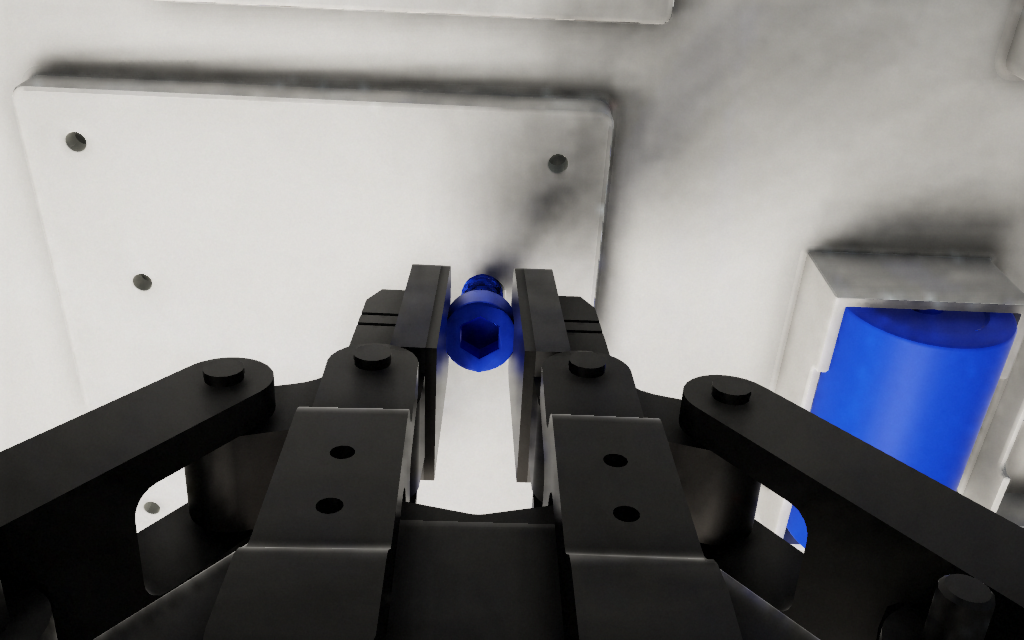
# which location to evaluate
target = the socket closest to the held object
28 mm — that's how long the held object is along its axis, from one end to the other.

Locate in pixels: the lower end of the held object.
[482, 293]

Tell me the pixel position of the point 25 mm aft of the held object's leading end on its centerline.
[479, 331]

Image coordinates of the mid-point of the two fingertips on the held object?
[479, 332]

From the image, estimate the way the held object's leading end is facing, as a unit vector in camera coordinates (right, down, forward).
[-0.01, -0.30, 0.95]

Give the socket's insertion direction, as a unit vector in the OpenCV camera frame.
[0.00, -0.51, 0.86]

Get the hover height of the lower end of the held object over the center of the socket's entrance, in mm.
3 mm

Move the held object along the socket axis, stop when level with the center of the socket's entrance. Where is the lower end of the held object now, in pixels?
[482, 286]

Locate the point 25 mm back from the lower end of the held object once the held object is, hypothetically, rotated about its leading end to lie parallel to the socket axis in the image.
[478, 361]

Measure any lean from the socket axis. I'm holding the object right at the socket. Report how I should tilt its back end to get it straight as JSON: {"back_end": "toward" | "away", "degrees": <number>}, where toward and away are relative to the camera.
{"back_end": "away", "degrees": 13}

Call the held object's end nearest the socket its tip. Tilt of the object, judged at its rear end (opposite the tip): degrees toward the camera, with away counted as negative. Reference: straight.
13°

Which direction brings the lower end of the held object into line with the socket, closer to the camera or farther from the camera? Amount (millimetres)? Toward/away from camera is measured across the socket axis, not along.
farther, 2 mm
